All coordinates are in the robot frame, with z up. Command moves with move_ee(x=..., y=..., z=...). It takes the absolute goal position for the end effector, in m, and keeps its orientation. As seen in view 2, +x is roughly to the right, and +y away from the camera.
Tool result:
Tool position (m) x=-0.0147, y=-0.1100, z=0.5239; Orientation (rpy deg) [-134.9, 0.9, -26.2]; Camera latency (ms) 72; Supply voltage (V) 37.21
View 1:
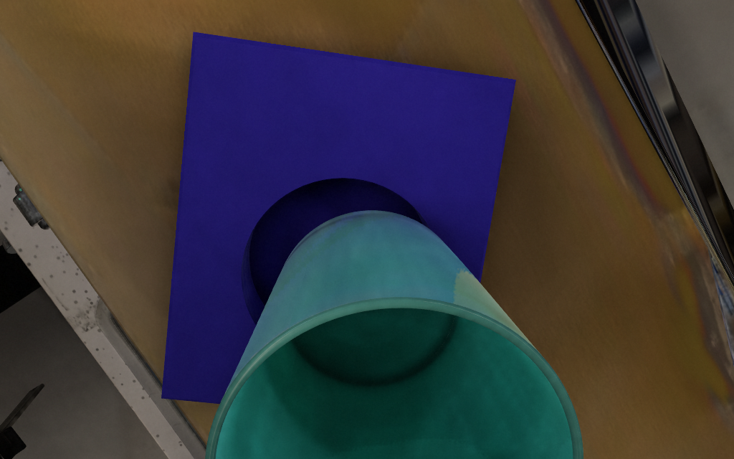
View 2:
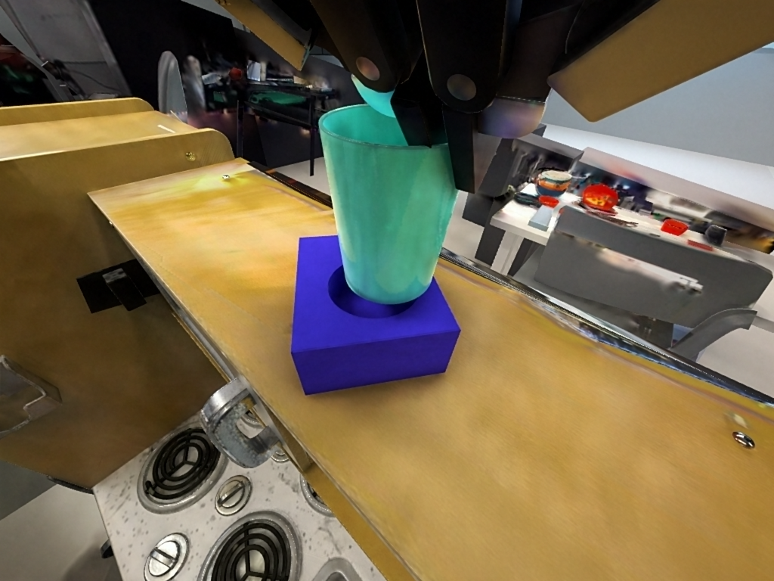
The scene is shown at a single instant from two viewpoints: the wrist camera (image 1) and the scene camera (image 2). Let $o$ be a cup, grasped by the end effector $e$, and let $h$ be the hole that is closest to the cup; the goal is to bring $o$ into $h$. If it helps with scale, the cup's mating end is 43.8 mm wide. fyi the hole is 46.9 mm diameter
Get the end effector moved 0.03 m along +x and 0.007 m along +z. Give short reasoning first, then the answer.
Now at x=-0.0147, y=-0.1100, z=0.5239
Move by x=0.0300, y=0.0000, z=0.0070
x: -0.0147 + 0.0300 = 0.0153
y: -0.1100 + 0.0000 = -0.1100
z: 0.5239 + 0.0070 = 0.5309
=> move_ee(x=0.0153, y=-0.1100, z=0.5309)
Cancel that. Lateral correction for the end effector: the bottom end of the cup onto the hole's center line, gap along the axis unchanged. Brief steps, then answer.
Now at x=-0.0147, y=-0.1100, z=0.5239
Move by x=-0.0070, y=0.0004, z=0.0000
x: -0.0147 - 0.0070 = -0.0217
y: -0.1100 + 0.0004 = -0.1096
z: 0.5239 + 0.0000 = 0.5239
=> move_ee(x=-0.0217, y=-0.1096, z=0.5239)
